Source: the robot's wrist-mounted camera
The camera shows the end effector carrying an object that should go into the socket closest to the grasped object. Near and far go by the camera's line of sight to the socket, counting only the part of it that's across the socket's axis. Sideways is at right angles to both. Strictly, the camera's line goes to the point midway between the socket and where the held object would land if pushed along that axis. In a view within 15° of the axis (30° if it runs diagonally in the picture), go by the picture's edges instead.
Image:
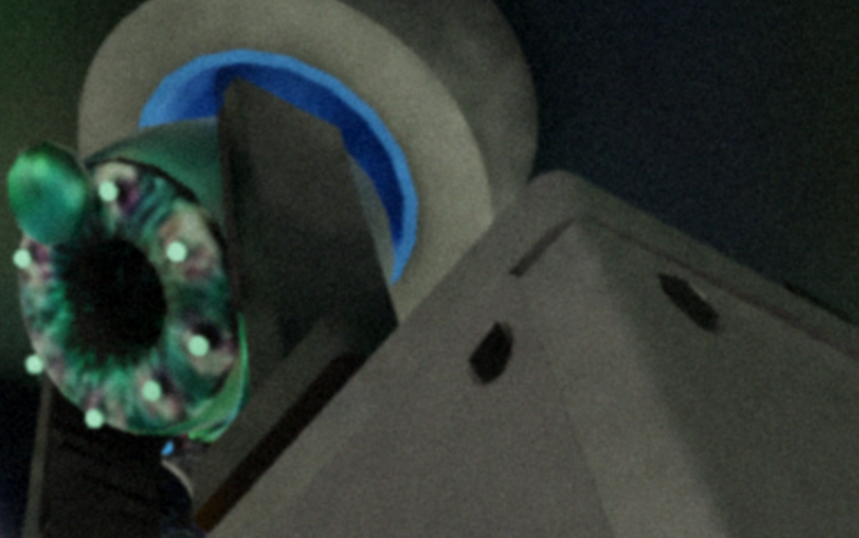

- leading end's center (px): [278, 248]
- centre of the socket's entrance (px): [269, 191]
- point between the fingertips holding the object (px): [186, 245]
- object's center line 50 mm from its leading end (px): [102, 303]
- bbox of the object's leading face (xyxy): [173, 116, 398, 376]
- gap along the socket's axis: 9.6 mm
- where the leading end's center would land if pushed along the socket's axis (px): [298, 222]
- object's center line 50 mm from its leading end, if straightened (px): [152, 418]

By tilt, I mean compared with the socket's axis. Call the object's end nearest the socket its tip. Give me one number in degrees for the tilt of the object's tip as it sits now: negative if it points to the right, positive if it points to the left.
-19°

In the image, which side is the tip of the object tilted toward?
Right

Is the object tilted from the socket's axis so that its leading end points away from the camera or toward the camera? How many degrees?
away, 11°

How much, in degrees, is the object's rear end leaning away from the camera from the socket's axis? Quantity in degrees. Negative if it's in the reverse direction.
-11

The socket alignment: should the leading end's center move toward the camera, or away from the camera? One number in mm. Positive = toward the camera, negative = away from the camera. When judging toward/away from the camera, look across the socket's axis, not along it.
1.6
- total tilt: 22°
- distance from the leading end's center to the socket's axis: 8.0 mm
